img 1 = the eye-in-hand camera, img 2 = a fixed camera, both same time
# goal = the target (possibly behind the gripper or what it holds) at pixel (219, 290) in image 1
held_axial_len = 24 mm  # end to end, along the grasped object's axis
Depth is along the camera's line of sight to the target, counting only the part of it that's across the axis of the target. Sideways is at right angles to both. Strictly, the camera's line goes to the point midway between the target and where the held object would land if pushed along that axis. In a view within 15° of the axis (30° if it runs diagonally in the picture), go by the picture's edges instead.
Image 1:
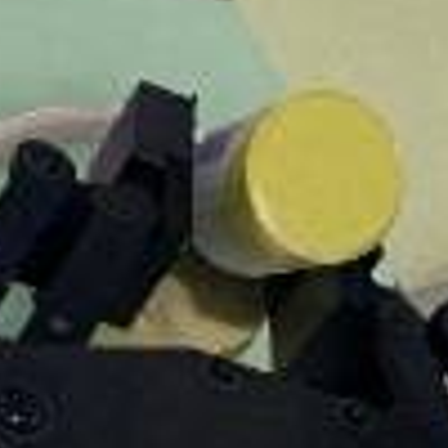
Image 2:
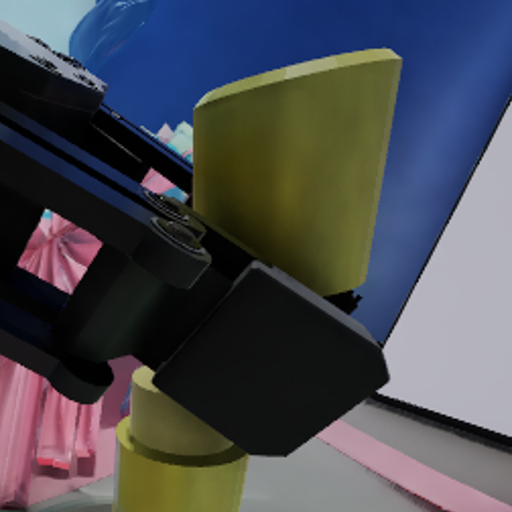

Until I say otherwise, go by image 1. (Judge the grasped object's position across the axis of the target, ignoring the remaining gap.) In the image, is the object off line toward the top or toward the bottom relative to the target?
Toward the top

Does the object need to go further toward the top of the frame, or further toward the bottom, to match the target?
Further toward the bottom

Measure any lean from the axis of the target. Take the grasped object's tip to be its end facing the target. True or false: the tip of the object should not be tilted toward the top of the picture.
True

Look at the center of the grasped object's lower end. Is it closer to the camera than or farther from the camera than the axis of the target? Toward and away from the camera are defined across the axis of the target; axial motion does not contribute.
Farther

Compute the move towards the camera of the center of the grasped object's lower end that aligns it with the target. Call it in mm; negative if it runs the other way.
+5
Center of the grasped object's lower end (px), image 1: (251, 198)
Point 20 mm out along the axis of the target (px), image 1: (270, 265)
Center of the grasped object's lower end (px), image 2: (272, 282)
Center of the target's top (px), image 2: (186, 377)
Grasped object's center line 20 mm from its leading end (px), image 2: (285, 115)
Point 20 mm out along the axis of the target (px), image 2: (199, 242)
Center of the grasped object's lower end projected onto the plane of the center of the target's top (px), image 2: (256, 377)
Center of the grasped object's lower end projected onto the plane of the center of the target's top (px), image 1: (216, 219)
